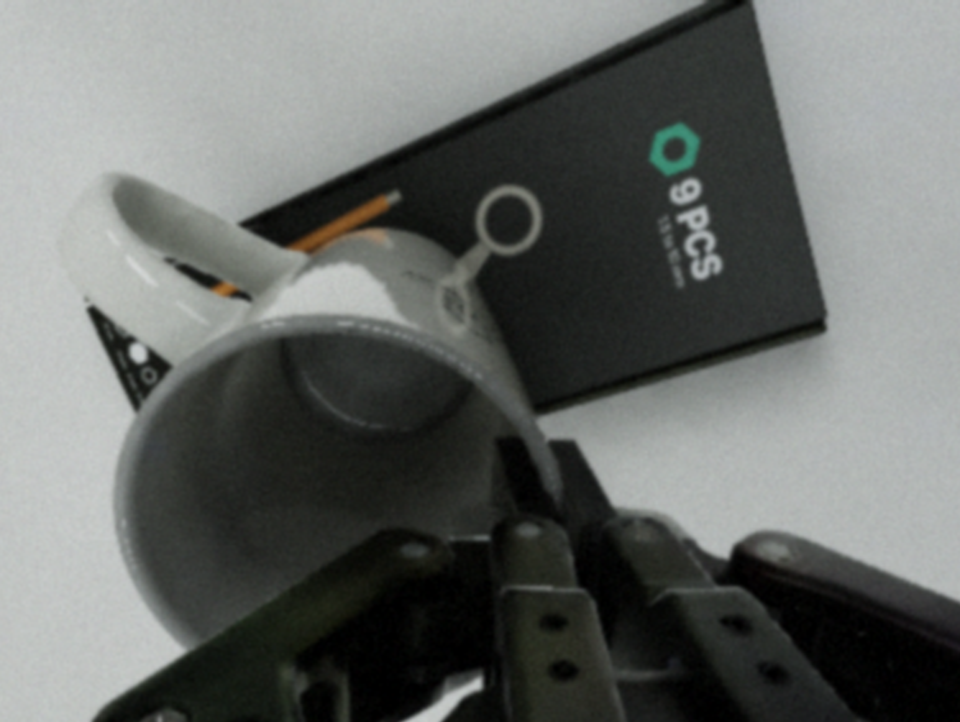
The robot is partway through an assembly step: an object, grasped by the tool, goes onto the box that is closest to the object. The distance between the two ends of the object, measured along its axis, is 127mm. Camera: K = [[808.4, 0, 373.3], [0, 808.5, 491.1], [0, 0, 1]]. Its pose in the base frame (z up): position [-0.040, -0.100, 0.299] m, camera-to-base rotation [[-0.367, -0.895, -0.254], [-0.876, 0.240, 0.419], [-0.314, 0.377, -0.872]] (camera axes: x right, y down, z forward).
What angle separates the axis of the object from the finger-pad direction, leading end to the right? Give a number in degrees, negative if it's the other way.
+4
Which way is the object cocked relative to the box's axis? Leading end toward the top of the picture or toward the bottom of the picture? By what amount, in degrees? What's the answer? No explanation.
4° up
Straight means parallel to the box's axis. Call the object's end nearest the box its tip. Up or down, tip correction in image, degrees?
Down 4°
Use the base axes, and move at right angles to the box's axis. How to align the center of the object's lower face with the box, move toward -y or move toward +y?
-y
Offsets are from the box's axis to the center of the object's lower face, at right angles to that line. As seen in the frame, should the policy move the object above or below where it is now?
Above
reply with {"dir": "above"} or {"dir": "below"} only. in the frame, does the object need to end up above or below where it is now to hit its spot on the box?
{"dir": "above"}
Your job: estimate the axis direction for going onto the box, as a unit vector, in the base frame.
[0.00, 0.00, -1.00]
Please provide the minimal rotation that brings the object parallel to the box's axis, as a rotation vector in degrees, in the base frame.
[-11, 9, 0]
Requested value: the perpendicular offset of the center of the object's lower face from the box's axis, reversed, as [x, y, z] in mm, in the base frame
[4.5, -3.3, 0.0]
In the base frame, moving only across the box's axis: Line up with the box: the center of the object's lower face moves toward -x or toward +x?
+x
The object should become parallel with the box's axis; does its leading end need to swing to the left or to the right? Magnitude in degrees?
14° right
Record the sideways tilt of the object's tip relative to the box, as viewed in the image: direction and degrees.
Left, 14°
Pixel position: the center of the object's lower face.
(382, 339)
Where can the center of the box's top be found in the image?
(402, 312)
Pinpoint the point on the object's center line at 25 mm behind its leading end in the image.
(376, 364)
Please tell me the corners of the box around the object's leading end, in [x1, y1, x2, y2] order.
[275, 228, 490, 438]
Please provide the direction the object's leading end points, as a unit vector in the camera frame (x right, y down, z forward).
[0.08, -0.46, 0.89]
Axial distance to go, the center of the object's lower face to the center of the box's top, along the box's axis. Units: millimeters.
Can't tell exactly from this far: about 5 to 34 mm. A closer look would settle it.
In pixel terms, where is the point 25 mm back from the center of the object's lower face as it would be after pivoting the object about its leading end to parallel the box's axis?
(356, 357)
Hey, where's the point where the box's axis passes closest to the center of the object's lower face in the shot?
(386, 323)
